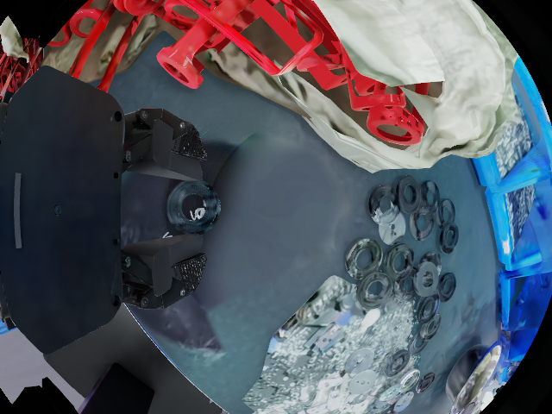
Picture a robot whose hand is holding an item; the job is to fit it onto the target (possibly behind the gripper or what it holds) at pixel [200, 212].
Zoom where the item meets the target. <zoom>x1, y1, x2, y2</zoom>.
<zoom>130, 170, 230, 270</zoom>
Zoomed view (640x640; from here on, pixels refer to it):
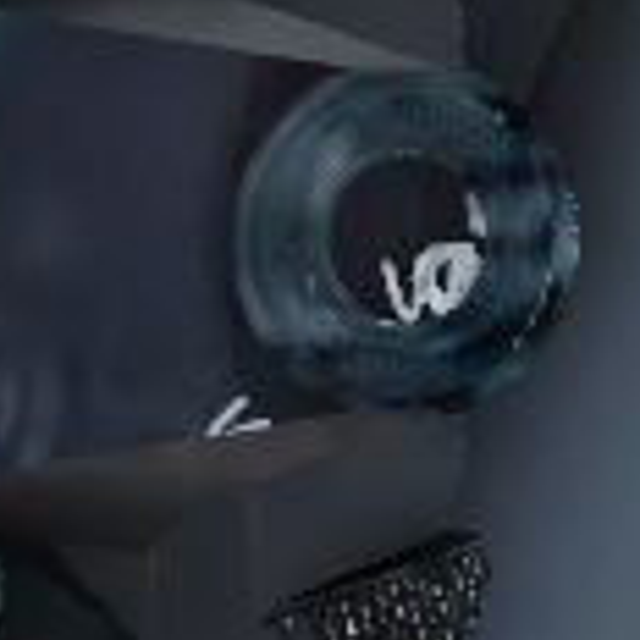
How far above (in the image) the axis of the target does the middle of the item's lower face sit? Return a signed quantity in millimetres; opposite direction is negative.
+5
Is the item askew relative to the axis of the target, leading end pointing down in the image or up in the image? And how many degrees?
Can't tell exactly from this view: somewhere between 23° up and 7° down. A closer look or another angle would help.
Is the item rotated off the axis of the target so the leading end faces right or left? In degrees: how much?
Hard to tell from this view: probably between 0° and 31° right. I'd look again from closer, or from another side.
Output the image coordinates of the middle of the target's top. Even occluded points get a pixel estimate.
[448, 275]
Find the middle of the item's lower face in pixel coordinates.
[408, 239]
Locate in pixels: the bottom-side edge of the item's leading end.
[409, 414]
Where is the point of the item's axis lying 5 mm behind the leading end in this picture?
[400, 238]
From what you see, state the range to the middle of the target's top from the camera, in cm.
20.3 cm
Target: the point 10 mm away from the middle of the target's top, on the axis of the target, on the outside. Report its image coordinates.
[438, 275]
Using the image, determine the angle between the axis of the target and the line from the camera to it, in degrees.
7°
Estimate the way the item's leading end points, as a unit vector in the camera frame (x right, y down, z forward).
[-0.13, 0.02, 0.99]
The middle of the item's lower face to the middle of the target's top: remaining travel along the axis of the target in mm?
Hard to tell when looking along the axis: roughly 0 to 15 mm. A side view would settle it.
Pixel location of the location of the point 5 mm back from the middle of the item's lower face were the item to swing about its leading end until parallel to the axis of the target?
[402, 238]
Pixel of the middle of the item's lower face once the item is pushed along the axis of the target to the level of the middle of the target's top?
[412, 240]
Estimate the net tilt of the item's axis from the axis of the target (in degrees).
4°
